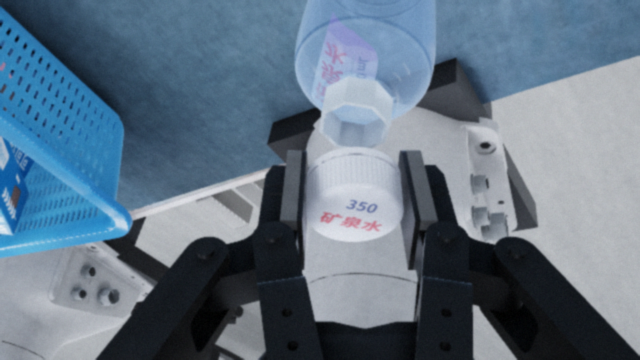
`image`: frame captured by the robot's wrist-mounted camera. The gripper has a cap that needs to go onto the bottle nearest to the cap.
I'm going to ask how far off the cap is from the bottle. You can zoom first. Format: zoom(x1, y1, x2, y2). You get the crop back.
zoom(270, 90, 460, 280)
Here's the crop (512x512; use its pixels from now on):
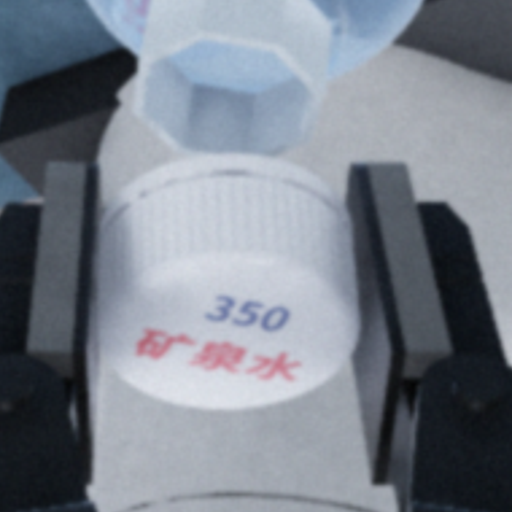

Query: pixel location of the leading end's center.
(224, 237)

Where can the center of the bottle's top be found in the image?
(226, 102)

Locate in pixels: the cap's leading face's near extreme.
(235, 151)

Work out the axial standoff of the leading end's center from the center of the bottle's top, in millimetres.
21.7 mm

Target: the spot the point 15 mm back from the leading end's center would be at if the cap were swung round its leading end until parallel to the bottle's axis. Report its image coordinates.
(211, 332)

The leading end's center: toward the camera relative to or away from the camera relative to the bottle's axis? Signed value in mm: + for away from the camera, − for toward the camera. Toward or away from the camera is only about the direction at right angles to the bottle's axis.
+1.8

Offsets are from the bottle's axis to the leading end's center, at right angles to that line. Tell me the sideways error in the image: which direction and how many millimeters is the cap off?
Right, 2.2 mm

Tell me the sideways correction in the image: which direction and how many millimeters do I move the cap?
Left, 2.2 mm

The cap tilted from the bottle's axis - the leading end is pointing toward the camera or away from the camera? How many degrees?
Away, 3 degrees

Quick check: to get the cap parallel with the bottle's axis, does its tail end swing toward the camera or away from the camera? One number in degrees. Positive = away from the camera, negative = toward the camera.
+3
